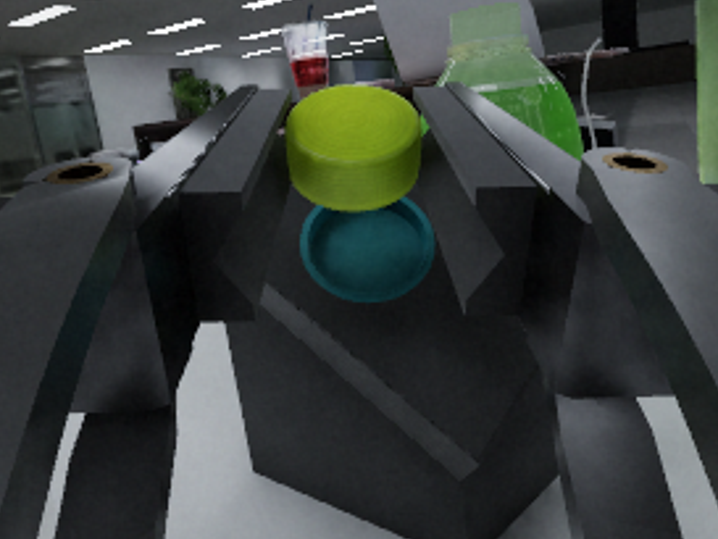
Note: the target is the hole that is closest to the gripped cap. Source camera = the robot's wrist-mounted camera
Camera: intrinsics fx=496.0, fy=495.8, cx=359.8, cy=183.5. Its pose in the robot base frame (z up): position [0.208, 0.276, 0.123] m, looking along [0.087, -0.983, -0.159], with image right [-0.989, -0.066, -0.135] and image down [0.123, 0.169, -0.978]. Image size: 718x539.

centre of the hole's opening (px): [367, 239]
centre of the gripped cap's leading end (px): [354, 164]
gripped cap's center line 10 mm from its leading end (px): [353, 129]
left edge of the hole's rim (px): [307, 238]
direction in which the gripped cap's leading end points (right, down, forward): [0.01, 0.72, 0.69]
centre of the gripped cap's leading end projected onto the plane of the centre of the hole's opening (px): [354, 234]

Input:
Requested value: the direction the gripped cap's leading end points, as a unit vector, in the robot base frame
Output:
[0.14, -0.56, -0.82]

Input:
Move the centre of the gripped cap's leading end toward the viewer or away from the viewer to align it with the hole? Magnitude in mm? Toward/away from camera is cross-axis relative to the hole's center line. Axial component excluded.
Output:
1.6 mm toward

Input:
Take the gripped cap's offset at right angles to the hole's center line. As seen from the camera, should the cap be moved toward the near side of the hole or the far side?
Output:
near

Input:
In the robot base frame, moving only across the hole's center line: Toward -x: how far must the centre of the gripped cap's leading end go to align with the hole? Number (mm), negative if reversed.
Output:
3.6

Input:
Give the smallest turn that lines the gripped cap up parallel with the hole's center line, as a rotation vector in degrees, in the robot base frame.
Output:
[-8, -1, -1]

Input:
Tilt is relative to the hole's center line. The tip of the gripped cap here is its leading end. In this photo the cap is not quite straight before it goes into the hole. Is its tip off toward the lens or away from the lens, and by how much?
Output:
Toward the lens, 8.5°

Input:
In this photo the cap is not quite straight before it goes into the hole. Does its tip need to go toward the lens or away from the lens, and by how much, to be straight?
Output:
Away from the lens, 8.5°

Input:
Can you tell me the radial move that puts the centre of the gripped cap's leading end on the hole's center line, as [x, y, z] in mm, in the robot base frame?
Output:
[-3.6, 0.9, -1.6]
